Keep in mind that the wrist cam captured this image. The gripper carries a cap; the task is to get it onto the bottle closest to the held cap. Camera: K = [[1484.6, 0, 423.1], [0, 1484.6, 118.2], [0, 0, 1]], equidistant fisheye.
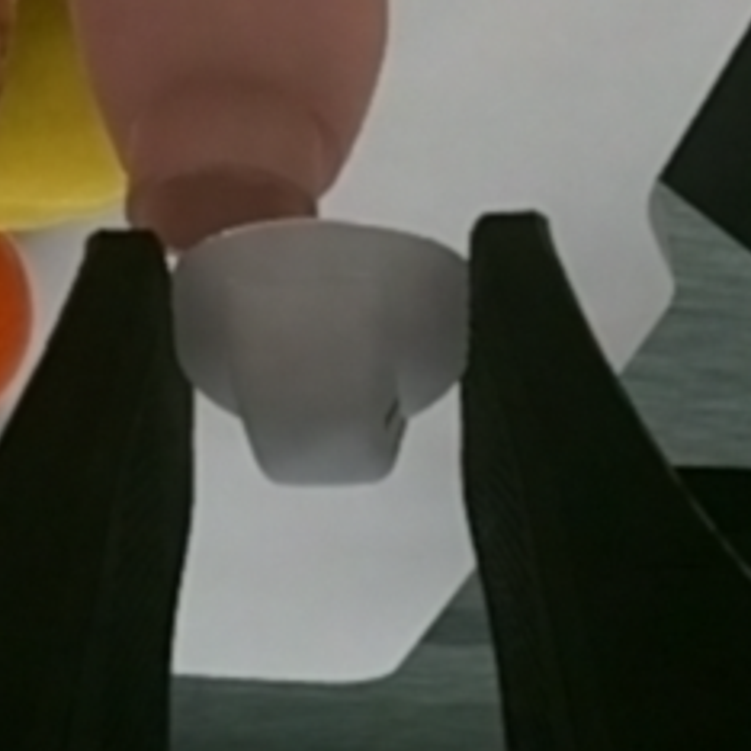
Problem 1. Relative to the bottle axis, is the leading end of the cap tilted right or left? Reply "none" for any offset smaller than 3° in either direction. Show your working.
Leading end at x=323, y=276
10 mm back along its center line: x=322, y=379
If it were straight, that would be at x=323, y=373
The difference has a component of 0.5 px right
At about 11.2 px/mm, that's 0.5 / 11.2 = 0.0 mm
Its tail end leans asin(0.0 / 10) = 0° that way
=> none

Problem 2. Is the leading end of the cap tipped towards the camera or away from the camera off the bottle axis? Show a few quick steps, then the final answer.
If it were straight, the cap would be seen about 60° from end-on
It's seen about 68° from end-on
Its tail end leans 68 - 60 = 8° away from the camera, so its leading end points towards the camera
=> Towards

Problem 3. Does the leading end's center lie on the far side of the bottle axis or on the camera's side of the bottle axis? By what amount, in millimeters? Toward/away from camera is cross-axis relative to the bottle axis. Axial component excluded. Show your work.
Leading end at x=323, y=276, bottle at x=221, y=217
Gap along the axis ≈ 8.1 mm
Pushed straight on, it lands at x=324, y=203
Its miss has a component of 17.6 px towards the camera
Scale that way ≈ 5.62 px/mm
Offset = 17.6 / 5.62 = 3.1 mm
=> Camera's side, 3.1 mm

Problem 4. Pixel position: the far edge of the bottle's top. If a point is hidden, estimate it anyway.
x=222, y=267

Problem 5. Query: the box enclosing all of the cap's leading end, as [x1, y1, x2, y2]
[170, 213, 475, 328]

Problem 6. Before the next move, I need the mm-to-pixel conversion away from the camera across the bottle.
5.5

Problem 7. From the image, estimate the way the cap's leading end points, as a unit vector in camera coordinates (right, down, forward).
[-0.02, -0.88, 0.47]
